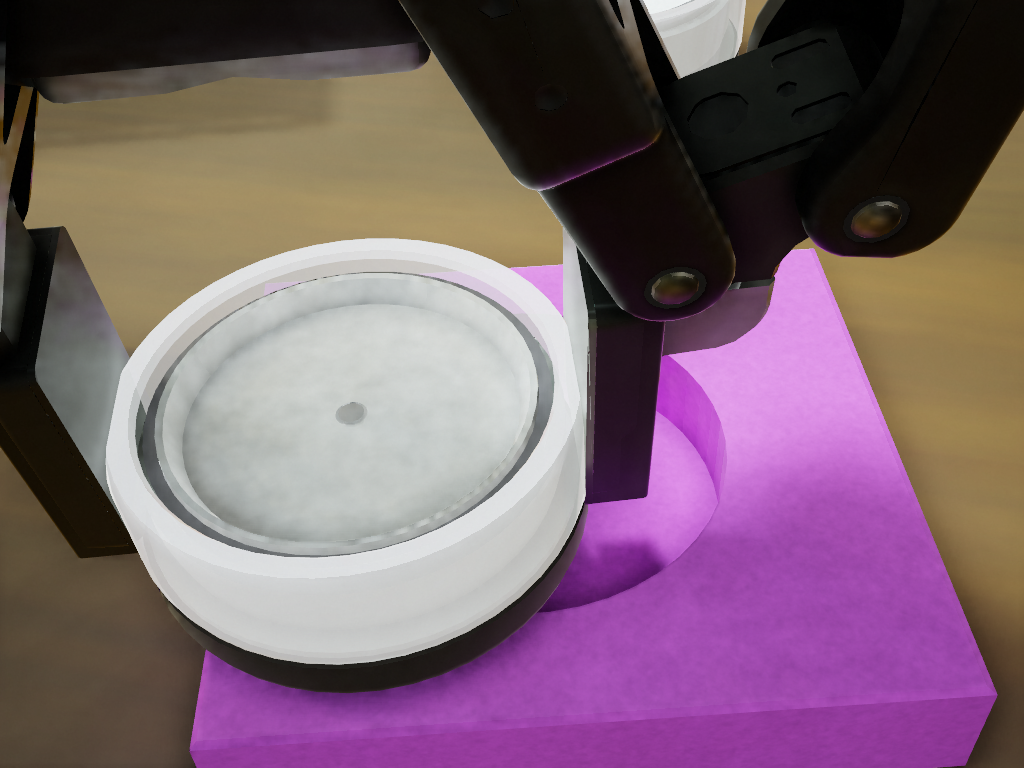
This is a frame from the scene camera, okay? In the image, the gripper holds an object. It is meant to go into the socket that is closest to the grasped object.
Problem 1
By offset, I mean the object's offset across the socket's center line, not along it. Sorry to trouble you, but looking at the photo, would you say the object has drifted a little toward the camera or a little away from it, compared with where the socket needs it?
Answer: toward
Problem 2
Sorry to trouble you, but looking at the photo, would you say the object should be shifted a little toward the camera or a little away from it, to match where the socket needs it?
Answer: away
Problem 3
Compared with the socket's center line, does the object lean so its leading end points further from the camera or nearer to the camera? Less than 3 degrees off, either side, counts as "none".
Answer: none
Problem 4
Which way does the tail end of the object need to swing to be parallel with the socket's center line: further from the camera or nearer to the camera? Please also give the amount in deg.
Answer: 1 degree further
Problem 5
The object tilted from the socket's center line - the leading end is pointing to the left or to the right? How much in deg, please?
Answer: 1 degree right
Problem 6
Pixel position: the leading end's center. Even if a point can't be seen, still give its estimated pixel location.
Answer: (372, 504)
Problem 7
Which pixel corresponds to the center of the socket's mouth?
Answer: (520, 444)
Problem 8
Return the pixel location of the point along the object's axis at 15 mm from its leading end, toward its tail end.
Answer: (355, 428)
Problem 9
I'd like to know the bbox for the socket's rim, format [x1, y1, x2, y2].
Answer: [317, 313, 725, 613]
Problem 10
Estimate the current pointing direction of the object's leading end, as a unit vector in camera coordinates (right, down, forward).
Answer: [0.06, 0.71, 0.70]
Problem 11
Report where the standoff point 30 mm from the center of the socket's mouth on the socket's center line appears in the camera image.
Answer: (512, 286)
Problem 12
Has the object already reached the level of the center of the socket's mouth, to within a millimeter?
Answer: no
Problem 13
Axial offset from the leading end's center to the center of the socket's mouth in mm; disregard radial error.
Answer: 6.9 mm
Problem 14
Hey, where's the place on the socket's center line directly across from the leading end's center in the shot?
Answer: (518, 411)
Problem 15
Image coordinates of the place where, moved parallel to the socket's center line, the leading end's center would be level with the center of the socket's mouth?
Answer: (378, 537)
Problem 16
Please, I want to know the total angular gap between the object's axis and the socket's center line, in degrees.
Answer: 2
